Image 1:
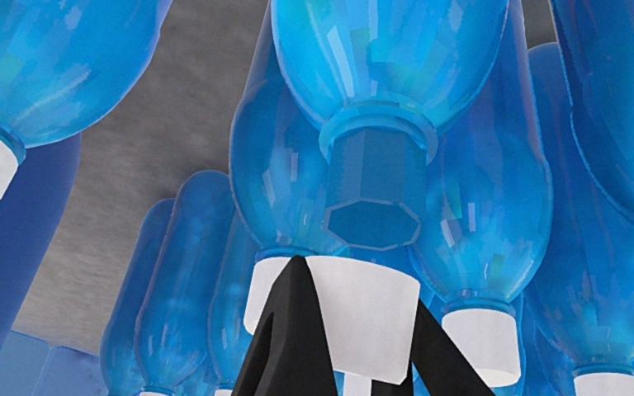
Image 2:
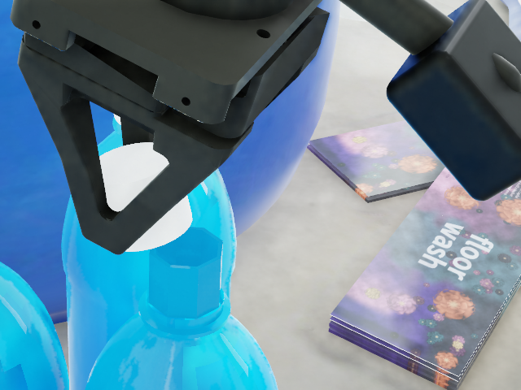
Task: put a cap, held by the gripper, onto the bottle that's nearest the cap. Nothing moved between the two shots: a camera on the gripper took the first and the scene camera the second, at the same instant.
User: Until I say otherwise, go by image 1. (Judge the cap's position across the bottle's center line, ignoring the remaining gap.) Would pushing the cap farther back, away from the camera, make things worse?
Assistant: Yes
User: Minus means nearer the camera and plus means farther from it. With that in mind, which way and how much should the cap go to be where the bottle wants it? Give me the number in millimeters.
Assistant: -13.1 mm
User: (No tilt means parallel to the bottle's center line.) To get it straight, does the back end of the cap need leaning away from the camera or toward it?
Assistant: Toward the camera
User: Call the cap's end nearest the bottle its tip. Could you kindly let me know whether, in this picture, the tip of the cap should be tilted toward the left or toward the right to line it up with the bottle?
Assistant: The tip should be tilted toward the left.
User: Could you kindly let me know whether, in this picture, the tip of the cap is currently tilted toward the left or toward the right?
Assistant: The tip is tilted toward the right.
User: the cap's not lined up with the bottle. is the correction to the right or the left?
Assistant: to the right
